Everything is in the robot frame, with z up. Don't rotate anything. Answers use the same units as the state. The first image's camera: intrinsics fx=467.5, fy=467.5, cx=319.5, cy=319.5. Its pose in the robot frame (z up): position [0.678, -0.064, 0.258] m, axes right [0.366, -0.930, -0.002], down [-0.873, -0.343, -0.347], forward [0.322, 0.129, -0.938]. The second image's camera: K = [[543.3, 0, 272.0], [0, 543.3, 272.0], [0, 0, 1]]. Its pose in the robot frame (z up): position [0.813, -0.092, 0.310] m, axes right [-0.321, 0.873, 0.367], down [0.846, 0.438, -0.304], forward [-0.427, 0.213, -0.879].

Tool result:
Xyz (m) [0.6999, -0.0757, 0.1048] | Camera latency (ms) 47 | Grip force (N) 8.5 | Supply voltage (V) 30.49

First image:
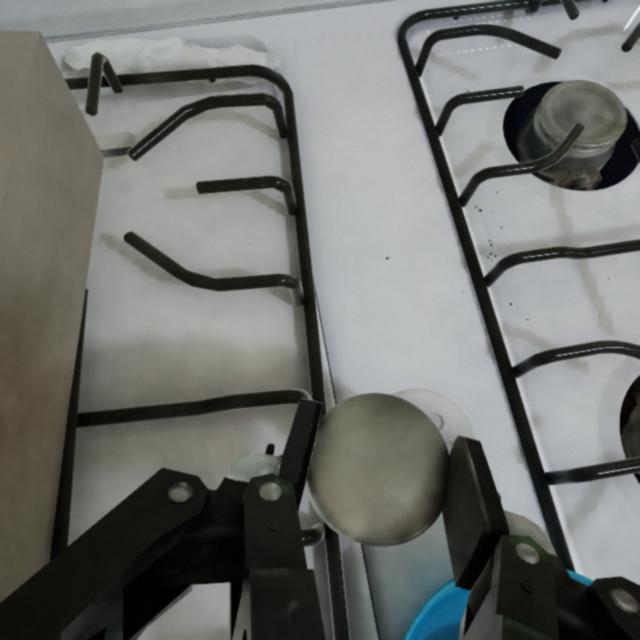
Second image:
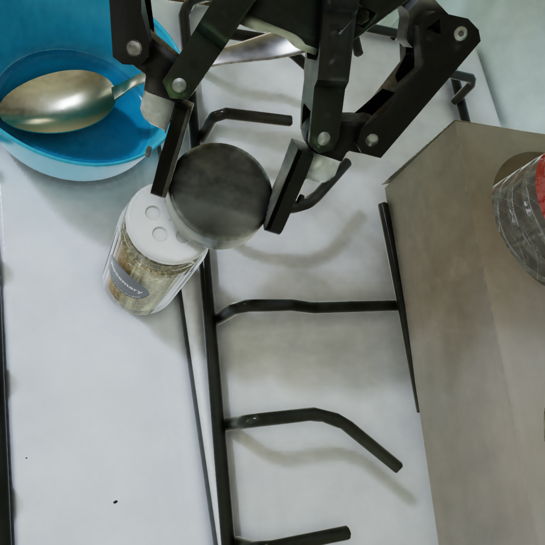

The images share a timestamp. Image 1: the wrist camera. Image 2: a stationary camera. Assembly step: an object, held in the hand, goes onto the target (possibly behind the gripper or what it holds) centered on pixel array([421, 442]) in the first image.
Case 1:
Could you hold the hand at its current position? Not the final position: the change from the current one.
[0.0000, 0.0000, 0.0000]

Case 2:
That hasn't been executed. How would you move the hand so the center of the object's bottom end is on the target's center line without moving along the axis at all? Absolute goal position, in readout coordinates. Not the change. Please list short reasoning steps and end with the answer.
Now at [0.6999, -0.0757, 0.1048]
Move by [0.0152, -0.0139, 0.0000]
x: 0.6999 + 0.0152 = 0.7151
y: -0.0757 - 0.0139 = -0.0896
z: 0.1048 + 0.0000 = 0.1048
Final answer: [0.7151, -0.0896, 0.1048]
